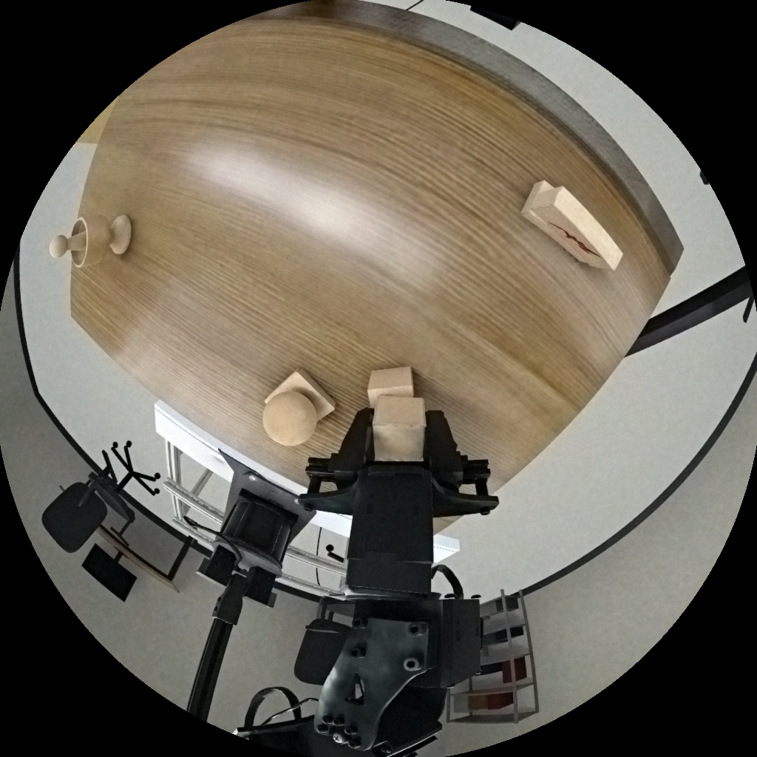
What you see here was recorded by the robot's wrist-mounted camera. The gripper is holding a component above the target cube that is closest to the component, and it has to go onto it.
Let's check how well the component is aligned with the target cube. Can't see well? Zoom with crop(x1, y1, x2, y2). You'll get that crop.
crop(350, 340, 460, 450)
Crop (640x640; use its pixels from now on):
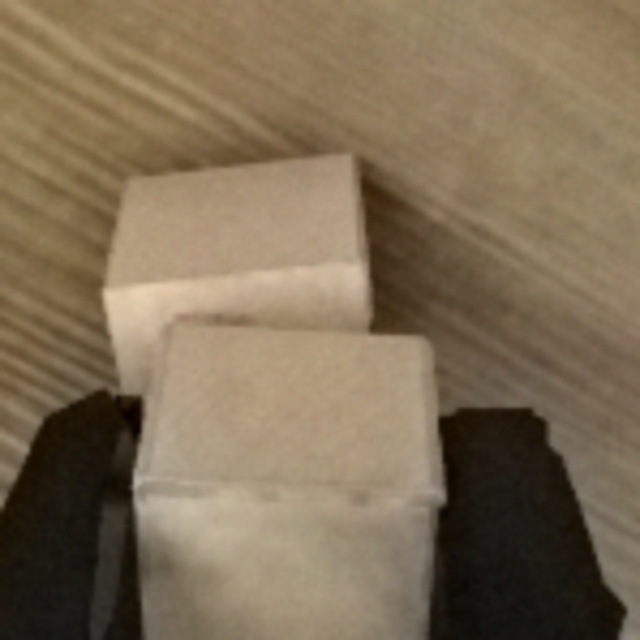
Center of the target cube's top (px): [248, 381]
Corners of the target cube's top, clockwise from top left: [98, 289], [365, 259], [389, 467], [142, 491]
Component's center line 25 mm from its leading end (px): [286, 578]
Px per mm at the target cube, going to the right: 8.5
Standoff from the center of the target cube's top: 2 mm
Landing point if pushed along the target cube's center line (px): [291, 426]

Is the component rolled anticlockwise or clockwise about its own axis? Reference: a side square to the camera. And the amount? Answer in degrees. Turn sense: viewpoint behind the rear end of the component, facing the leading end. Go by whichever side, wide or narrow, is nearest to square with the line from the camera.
Clockwise, 2°

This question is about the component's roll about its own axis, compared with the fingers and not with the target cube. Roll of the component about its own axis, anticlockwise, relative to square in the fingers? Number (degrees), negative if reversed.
-4

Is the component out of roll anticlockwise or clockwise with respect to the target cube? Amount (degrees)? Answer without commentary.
Clockwise, 11°

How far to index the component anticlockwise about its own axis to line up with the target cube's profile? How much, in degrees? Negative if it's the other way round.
11

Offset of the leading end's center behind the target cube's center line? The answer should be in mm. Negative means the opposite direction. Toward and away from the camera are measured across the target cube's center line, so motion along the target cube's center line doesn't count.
6

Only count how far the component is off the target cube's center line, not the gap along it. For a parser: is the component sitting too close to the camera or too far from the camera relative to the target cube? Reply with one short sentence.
It is too far from the camera.

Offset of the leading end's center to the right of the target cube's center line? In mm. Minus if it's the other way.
5

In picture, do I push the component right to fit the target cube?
No
